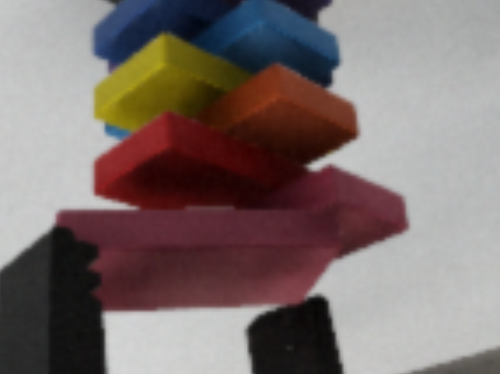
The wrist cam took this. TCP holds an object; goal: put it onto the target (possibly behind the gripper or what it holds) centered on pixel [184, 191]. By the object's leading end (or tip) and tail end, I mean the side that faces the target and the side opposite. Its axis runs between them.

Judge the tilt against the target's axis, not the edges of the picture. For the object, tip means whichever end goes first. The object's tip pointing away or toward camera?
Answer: away
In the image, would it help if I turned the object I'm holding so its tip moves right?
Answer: Yes
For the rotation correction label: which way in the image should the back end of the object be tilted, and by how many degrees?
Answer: Left, 7.2°
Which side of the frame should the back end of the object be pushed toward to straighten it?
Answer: Left
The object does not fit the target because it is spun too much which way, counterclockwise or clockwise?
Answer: counterclockwise
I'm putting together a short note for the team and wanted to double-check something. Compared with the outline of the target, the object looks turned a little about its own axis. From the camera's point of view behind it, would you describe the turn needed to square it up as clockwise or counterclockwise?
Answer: Clockwise
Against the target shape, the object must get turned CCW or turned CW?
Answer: CW
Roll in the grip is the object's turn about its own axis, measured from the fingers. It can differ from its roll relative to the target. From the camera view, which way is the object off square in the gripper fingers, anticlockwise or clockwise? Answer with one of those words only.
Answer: anticlockwise
